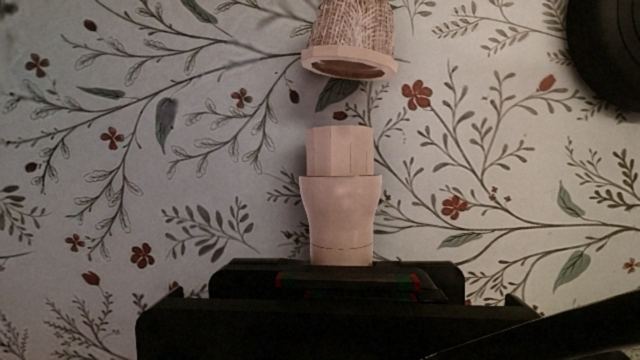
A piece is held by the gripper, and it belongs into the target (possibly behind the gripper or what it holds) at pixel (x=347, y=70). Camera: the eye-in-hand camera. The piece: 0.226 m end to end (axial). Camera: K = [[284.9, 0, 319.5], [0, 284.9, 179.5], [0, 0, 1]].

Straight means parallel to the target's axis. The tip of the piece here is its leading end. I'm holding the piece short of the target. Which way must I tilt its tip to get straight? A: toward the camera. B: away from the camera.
A
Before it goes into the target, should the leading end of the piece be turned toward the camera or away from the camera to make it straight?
toward
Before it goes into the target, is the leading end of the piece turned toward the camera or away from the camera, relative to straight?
away
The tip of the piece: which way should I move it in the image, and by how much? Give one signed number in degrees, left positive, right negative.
-9°
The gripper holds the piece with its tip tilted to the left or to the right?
The tip is tilted to the left.
